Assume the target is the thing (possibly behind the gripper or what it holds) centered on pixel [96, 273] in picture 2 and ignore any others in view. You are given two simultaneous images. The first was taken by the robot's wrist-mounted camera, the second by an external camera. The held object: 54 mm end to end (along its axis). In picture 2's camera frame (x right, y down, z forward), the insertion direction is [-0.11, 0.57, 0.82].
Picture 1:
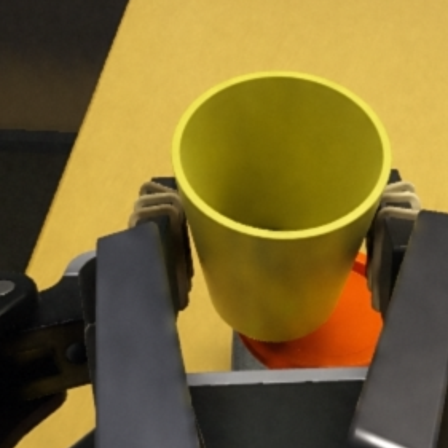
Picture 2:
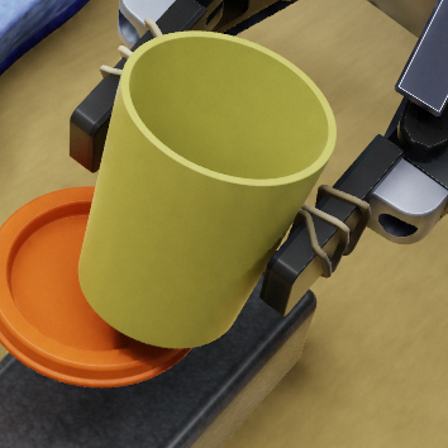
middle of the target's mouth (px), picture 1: (325, 300)
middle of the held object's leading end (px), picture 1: (274, 283)
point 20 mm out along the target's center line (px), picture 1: (332, 248)
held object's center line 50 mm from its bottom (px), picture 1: (281, 160)
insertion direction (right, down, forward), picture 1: [-0.05, 0.67, 0.74]
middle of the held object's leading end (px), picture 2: (158, 287)
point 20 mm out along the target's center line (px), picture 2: (106, 221)
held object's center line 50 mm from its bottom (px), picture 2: (224, 119)
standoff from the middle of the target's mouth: 8 mm
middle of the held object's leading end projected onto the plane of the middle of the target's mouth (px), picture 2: (153, 307)
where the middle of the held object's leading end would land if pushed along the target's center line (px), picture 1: (273, 303)
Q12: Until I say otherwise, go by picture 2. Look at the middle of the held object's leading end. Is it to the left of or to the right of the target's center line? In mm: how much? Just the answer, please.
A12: right, 14 mm
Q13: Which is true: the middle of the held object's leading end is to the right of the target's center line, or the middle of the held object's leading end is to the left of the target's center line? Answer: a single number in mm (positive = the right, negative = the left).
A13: +14
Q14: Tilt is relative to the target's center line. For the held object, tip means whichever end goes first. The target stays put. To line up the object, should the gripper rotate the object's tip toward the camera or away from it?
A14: Rotate the tip 11° away from the camera.
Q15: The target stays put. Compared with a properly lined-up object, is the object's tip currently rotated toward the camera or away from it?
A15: The tip is rotated 11° toward the camera.
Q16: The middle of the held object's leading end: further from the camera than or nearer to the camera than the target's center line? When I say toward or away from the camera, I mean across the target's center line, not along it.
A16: nearer
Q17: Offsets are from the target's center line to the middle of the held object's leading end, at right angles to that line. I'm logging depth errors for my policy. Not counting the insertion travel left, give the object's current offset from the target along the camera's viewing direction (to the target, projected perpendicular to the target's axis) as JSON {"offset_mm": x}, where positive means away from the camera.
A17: {"offset_mm": -6}
